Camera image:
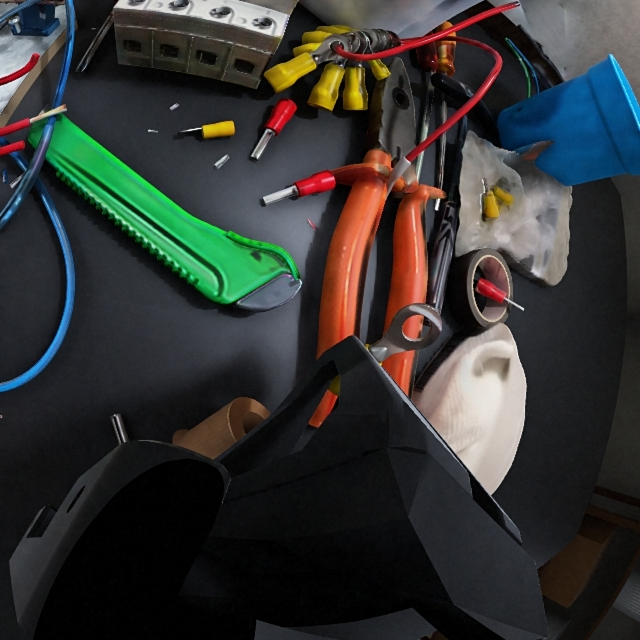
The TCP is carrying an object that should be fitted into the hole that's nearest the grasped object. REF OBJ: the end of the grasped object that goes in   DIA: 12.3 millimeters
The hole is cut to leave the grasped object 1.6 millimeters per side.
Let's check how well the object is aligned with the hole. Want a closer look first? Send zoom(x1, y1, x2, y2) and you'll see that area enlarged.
zoom(200, 270, 440, 510)
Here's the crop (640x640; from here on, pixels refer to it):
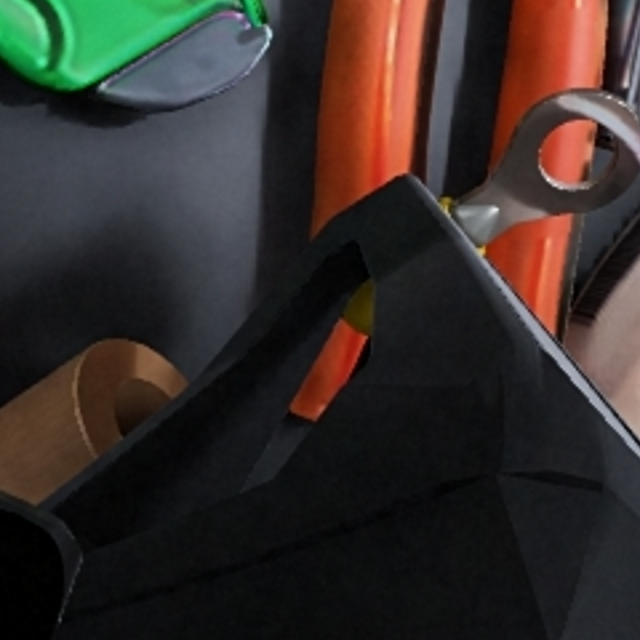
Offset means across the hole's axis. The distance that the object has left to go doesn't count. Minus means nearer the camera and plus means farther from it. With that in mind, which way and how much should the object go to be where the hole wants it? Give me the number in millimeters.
-9.9 mm
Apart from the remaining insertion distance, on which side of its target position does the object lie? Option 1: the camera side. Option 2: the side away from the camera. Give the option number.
2
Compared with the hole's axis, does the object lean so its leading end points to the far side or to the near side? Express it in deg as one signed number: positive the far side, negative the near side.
5.3
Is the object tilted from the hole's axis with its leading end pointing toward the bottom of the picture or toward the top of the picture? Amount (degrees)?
Up, 1.0°
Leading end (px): [351, 297]
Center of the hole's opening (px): [155, 427]
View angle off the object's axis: 64.1°
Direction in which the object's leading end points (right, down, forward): [-0.75, 0.55, 0.37]
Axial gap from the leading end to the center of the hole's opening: 31.7 mm
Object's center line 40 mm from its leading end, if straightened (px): [601, 129]
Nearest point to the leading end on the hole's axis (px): [331, 318]
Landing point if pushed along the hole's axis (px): [184, 402]
